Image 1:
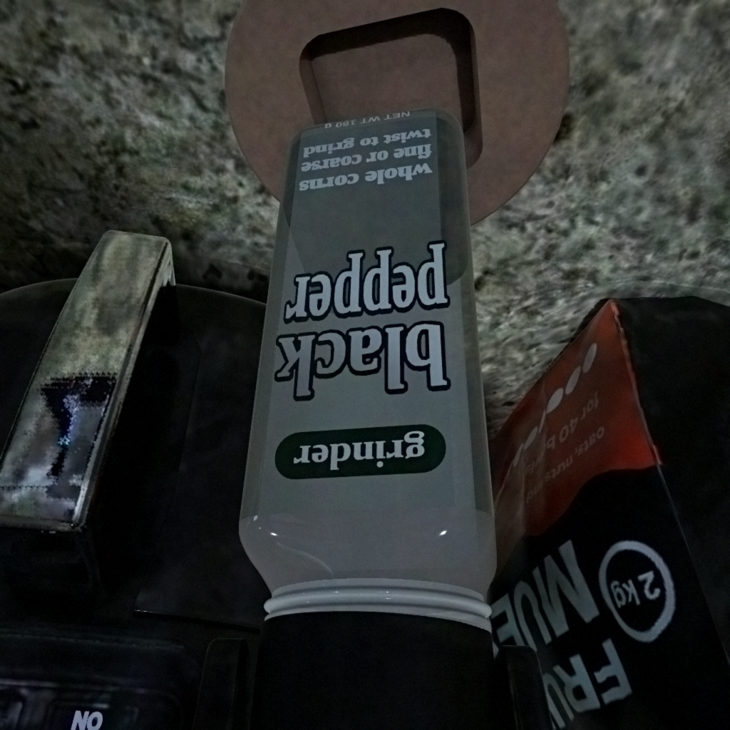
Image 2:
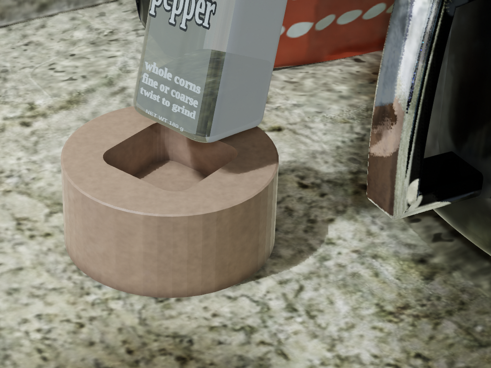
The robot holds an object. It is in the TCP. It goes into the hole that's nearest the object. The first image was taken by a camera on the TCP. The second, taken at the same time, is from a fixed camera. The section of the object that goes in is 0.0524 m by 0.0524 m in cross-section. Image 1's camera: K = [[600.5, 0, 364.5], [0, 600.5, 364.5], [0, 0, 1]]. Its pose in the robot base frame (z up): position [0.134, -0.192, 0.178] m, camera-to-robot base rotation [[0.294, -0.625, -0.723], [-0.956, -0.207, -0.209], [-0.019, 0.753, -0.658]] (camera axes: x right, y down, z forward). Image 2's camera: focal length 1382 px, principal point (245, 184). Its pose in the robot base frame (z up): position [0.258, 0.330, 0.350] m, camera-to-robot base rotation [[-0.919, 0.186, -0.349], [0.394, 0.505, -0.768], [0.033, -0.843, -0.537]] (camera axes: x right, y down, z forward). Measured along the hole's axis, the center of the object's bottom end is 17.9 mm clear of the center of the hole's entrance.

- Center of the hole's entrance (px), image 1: (395, 109)
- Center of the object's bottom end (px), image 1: (384, 178)
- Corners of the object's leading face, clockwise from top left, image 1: (287, 126), (455, 99), (466, 222), (329, 238)
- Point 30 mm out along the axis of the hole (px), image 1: (396, 158)
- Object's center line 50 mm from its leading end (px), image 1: (382, 304)
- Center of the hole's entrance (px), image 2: (170, 154)
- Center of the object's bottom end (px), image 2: (196, 118)
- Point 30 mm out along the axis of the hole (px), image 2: (170, 102)
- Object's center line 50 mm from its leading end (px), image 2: (213, 24)
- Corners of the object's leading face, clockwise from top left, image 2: (127, 110), (189, 91), (263, 126), (203, 148)
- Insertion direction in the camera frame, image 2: [-0.03, 0.84, 0.54]
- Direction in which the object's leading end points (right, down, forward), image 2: [-0.18, 0.89, 0.43]
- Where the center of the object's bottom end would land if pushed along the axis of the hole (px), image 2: (195, 149)
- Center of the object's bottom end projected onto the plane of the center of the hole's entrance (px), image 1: (384, 149)
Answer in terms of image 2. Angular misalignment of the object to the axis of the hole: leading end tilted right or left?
Left
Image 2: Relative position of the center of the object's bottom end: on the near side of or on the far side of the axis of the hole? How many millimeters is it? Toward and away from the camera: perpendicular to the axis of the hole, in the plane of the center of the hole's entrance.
Far side, 6.0 mm
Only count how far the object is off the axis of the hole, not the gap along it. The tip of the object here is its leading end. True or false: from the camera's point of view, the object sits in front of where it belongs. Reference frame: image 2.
False
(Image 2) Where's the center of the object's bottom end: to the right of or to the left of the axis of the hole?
Right
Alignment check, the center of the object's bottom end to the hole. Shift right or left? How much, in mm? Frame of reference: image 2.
Left, 12.8 mm
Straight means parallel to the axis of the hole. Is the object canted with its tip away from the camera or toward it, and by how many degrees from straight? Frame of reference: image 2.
Tip toward the camera, 6°
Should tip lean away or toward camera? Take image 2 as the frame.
away
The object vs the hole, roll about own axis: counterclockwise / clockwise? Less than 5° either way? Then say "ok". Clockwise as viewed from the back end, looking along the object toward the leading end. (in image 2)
ok
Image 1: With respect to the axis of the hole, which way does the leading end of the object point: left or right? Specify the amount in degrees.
Right, 1°
